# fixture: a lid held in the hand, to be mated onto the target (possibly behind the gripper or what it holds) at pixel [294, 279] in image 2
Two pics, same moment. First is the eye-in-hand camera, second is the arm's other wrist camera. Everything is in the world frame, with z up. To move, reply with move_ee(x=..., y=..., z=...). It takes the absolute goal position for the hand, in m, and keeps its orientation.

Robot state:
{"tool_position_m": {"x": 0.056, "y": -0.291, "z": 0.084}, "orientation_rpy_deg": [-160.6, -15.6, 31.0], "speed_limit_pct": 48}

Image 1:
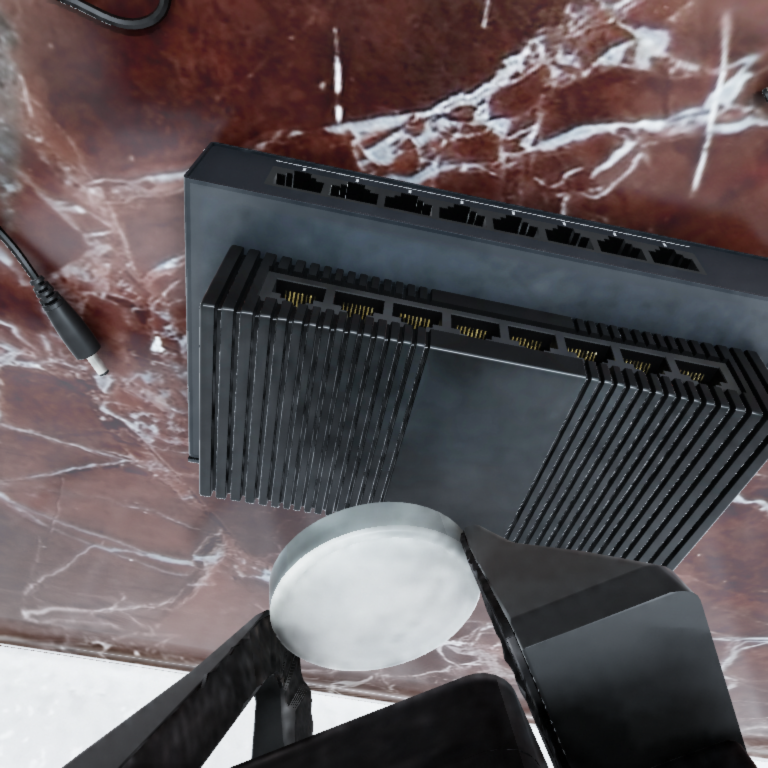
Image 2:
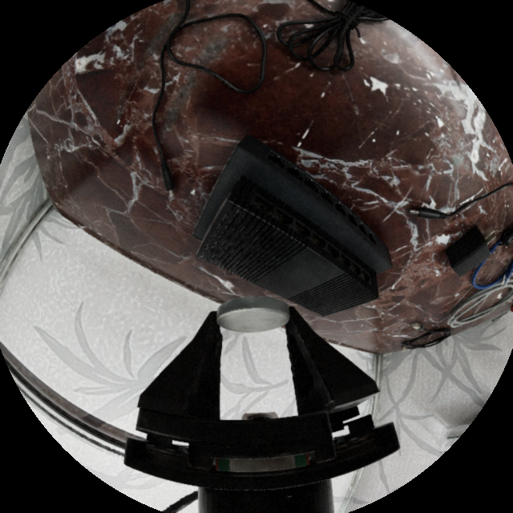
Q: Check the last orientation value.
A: [-160.6, -15.6, 31.0]
